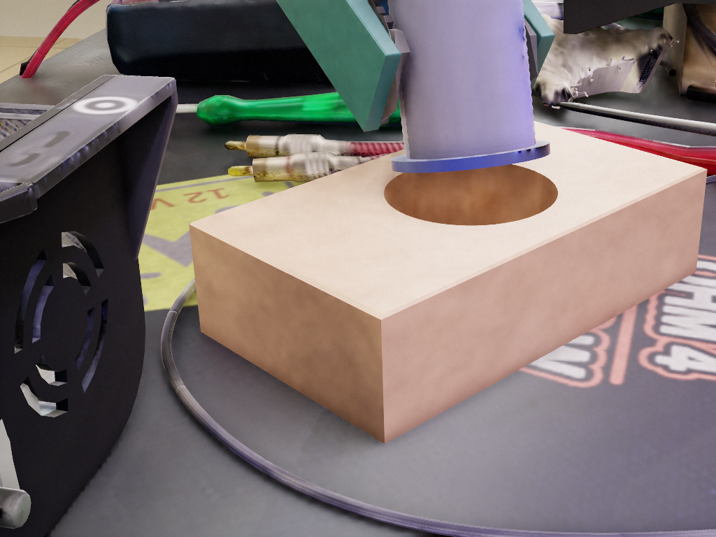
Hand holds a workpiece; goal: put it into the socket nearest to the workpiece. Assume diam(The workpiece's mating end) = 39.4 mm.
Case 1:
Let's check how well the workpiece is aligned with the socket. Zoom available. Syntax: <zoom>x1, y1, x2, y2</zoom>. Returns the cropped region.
<zoom>280, 0, 640, 360</zoom>
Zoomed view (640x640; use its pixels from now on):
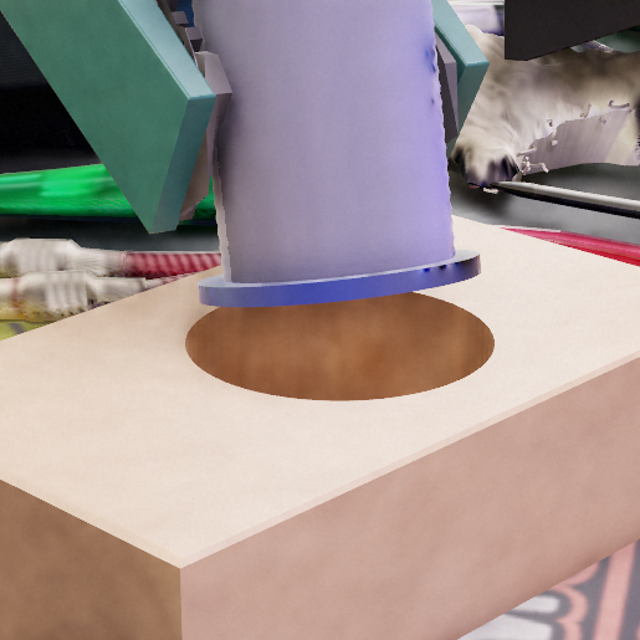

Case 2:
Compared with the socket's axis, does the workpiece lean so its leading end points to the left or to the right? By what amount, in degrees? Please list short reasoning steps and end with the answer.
Leading end at (338, 285)
30 mm back along its center line: (318, 67)
If it were straight, that would be at (340, 72)
The difference has a component of 23.2 px to the left
At about 7.46 px/mm, that's 23.2 / 7.46 = 3.1 mm
Its rear end leans asin(3.1 / 30) = 6° that way, so its leading end points to the right
Answer: Right, 6 degrees

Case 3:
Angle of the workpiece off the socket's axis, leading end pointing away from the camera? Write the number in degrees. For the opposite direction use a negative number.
-14

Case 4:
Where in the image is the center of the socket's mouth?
(338, 338)

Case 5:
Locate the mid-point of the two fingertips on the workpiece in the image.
(316, 143)

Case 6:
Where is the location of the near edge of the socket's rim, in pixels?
(337, 401)

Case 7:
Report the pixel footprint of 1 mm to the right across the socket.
7.1

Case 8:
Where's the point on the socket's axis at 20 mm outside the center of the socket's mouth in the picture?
(339, 202)

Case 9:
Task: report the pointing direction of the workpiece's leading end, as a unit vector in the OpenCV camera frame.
[0.11, 0.98, 0.19]

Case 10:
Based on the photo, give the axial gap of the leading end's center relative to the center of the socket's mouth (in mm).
8.1 mm

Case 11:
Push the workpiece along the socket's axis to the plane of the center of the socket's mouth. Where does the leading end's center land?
(338, 339)

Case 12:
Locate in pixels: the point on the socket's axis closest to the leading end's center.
(338, 285)
